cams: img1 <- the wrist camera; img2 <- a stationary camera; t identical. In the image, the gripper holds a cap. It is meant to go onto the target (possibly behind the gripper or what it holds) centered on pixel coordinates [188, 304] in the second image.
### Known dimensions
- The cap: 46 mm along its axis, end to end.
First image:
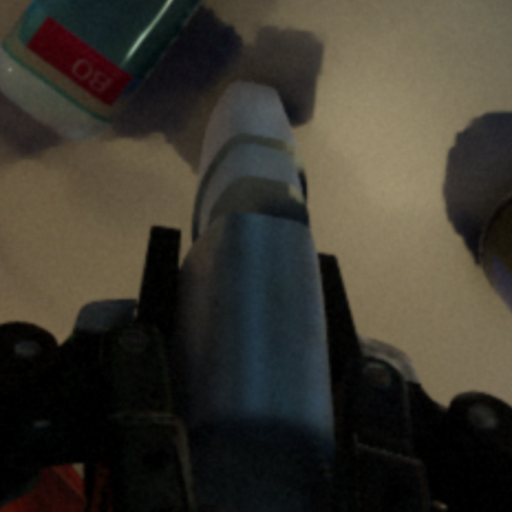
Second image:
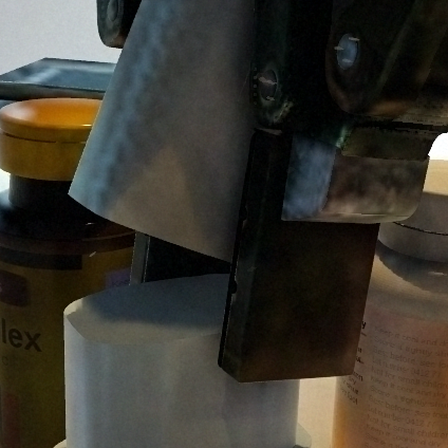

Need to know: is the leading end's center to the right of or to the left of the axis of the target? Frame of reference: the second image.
right

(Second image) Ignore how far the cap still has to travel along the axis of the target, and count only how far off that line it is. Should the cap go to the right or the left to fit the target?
It should go to the left.

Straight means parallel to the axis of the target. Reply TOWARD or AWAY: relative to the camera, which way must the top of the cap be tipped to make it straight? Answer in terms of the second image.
TOWARD

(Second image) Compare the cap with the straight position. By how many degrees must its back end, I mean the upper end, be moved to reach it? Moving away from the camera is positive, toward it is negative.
-12°

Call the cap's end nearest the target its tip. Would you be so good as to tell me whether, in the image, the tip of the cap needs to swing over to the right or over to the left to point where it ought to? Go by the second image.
It needs to swing 19° over to the right.

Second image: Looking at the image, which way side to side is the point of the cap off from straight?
Left

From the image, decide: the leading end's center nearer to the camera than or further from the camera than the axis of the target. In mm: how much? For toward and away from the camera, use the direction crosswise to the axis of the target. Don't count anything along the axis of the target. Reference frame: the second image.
nearer, 1 mm

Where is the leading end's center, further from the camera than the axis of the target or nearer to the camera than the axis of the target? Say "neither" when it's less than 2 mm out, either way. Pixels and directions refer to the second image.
neither
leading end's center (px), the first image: (244, 289)
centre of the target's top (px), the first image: (252, 259)
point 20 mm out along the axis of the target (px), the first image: (255, 301)
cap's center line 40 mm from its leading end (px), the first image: (242, 474)
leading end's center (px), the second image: (204, 242)
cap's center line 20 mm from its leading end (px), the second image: (248, 128)
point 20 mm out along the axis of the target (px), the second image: (191, 190)
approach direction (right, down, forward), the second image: [-0.06, 0.95, 0.30]
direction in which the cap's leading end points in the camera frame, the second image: [-0.36, 0.93, 0.05]
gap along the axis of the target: 11 mm
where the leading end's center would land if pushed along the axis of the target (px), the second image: (203, 306)
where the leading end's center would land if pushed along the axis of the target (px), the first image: (243, 266)

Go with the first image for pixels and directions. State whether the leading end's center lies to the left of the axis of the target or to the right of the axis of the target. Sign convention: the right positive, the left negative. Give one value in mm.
-2

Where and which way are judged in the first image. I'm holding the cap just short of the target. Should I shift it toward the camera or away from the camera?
I should shift it toward the camera.

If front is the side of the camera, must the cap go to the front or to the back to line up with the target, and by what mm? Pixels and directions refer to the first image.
To the front, 1 mm.
